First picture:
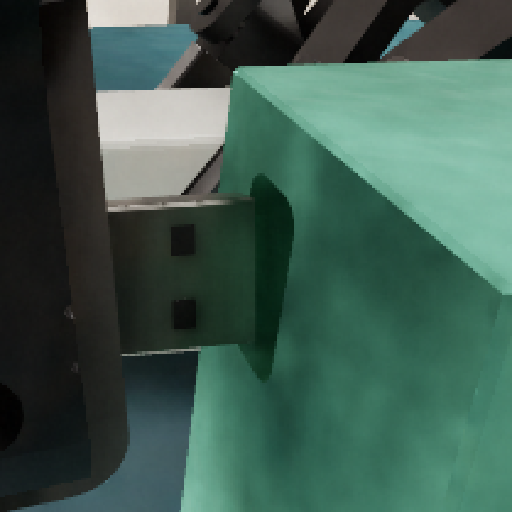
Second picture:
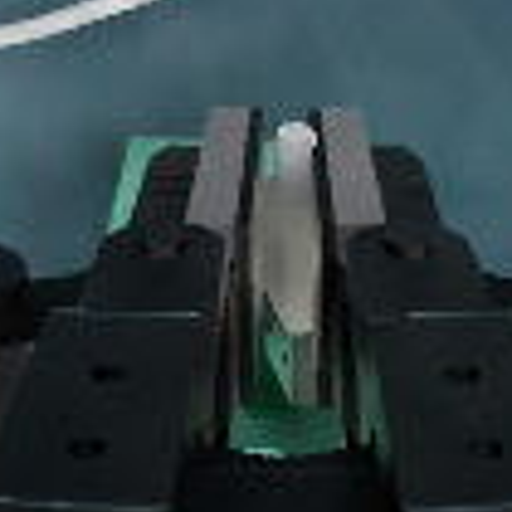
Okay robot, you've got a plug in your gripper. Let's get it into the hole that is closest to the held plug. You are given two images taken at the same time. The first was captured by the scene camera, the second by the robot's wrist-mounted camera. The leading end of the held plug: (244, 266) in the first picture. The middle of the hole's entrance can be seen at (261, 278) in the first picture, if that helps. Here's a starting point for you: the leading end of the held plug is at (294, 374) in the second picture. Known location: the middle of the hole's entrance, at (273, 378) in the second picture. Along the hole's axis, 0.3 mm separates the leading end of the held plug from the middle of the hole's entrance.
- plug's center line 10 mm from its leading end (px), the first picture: (126, 275)
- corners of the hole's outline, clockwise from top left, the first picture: (254, 163), (298, 209), (268, 394), (230, 335)
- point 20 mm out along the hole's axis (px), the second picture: (275, 255)
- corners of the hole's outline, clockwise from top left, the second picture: (242, 338), (305, 339), (306, 420), (238, 419)
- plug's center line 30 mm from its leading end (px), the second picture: (295, 181)
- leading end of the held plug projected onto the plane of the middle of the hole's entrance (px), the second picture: (294, 376)
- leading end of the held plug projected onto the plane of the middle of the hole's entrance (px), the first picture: (247, 265)

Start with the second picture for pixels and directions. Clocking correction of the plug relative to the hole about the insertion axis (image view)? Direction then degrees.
CW 17 deg

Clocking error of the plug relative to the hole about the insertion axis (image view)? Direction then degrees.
CCW 17 deg

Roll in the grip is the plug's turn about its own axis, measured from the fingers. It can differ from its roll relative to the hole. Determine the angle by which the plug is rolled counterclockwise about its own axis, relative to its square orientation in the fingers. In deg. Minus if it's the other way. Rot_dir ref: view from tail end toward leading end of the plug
17

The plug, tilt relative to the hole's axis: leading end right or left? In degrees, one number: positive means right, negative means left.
1

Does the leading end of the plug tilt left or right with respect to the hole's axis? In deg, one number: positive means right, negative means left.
1

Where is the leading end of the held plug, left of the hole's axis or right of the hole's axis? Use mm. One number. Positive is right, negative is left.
2.8

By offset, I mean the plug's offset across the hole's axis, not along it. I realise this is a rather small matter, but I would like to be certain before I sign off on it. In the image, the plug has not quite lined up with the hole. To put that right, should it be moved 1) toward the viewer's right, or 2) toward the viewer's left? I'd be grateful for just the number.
2
